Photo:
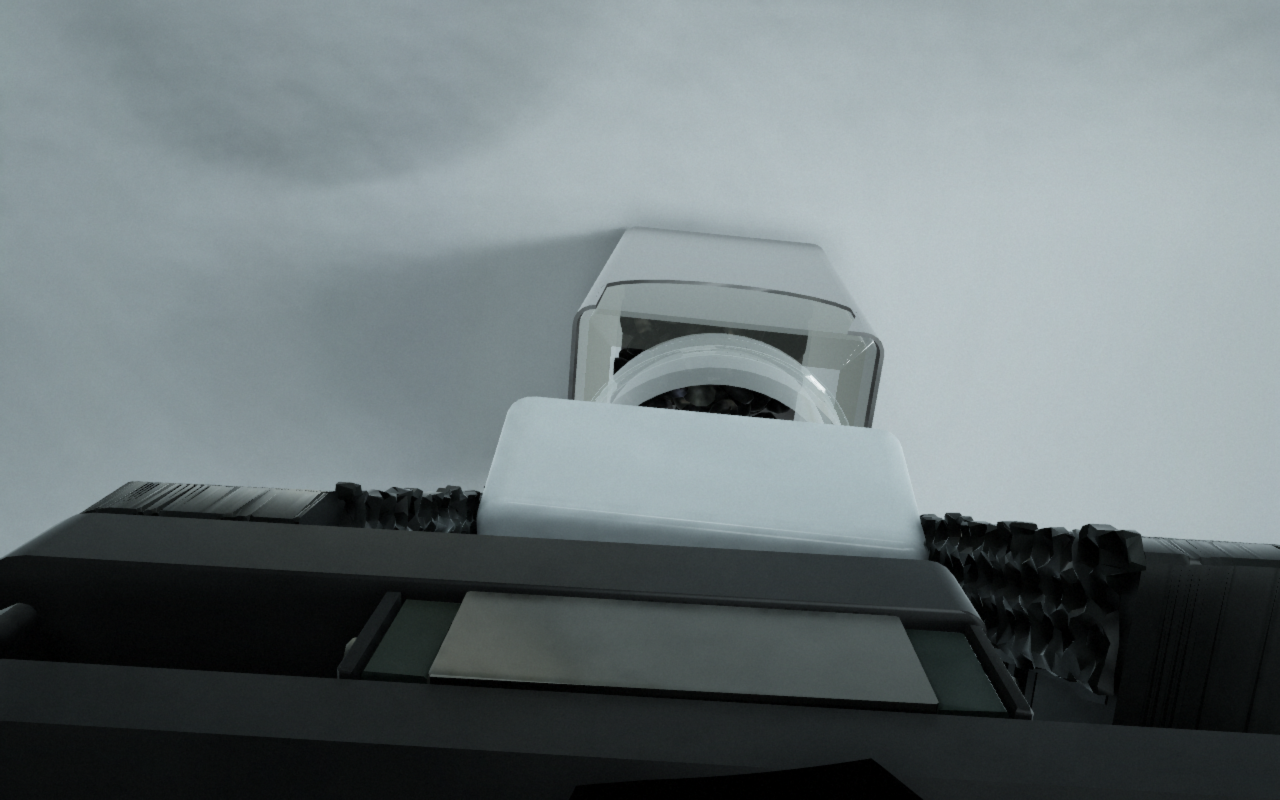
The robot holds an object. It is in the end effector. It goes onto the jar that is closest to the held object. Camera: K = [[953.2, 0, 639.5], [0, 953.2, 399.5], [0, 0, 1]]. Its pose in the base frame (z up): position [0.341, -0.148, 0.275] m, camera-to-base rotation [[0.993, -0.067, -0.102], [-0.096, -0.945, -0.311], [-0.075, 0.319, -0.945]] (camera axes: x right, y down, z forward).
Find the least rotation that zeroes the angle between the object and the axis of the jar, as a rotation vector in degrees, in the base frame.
[-17, 1, 0]

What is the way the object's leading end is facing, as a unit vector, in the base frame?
[0.02, 0.28, -0.96]

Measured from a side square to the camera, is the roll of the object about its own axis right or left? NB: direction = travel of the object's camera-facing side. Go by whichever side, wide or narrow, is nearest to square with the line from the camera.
right

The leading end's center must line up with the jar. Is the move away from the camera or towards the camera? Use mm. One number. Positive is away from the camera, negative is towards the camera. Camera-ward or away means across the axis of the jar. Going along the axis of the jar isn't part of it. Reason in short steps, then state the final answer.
Leading end at [686, 556], jar at [711, 508]
Gap along the axis ≈ 12.1 mm
Pushed straight on, it lands at [688, 523]
Its miss has a component of 15.9 px away from the camera
Scale that way ≈ 5.14 px/mm
Offset = 15.9 / 5.14 = 3.1 mm
So: -3.1

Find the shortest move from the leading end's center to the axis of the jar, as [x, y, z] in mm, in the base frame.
[4.3, 2.7, 0.0]

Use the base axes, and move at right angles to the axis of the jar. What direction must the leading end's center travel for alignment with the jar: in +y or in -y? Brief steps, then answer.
Move right ≈ 4.0 mm, along [0.99, -0.11, 0.00]
Move away from the camera ≈ -3.1 mm, along [-0.11, -0.99, 0.00]
y: 4.0 × -0.11 + -3.1 × -0.99 = 2.6 mm
So: +y

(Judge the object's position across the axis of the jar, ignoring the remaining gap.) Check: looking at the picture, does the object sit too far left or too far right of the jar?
Too far left

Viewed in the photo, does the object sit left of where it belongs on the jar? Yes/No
Yes

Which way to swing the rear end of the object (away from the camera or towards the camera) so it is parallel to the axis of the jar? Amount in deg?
towards, 17 deg
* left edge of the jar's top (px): [564, 502]
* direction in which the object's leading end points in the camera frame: [0.06, -0.58, 0.81]
